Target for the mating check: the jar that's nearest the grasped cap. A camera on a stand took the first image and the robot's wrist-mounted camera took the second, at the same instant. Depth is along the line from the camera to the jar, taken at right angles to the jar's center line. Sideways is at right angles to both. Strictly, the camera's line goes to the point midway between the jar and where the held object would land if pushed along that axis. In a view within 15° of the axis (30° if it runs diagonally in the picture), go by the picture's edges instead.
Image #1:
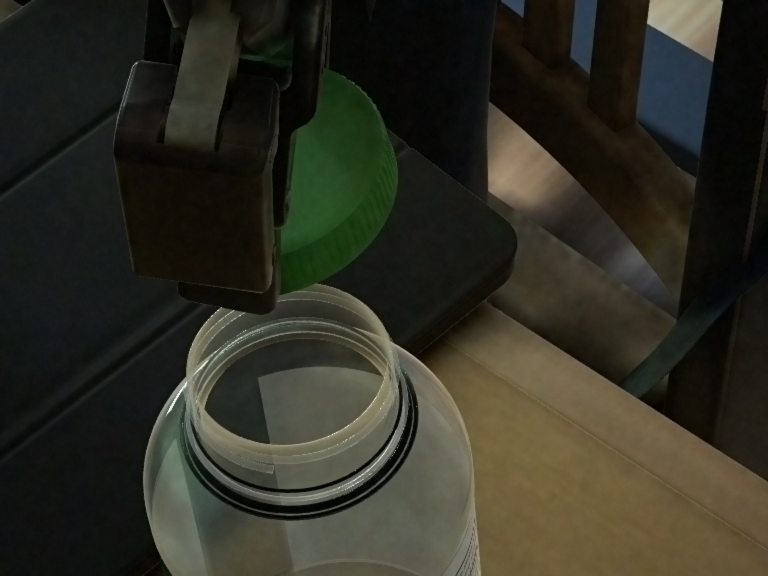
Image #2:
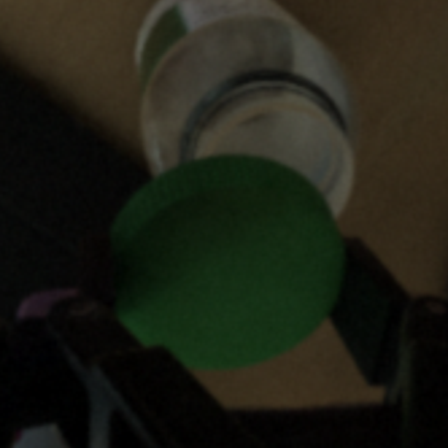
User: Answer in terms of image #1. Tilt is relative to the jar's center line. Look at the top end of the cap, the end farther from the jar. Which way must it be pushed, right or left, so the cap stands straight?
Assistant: Right
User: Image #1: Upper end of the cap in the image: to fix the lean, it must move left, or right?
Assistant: right
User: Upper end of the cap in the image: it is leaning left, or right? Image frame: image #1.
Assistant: left
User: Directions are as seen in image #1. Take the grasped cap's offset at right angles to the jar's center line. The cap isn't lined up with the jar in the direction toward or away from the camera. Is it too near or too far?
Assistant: Too far
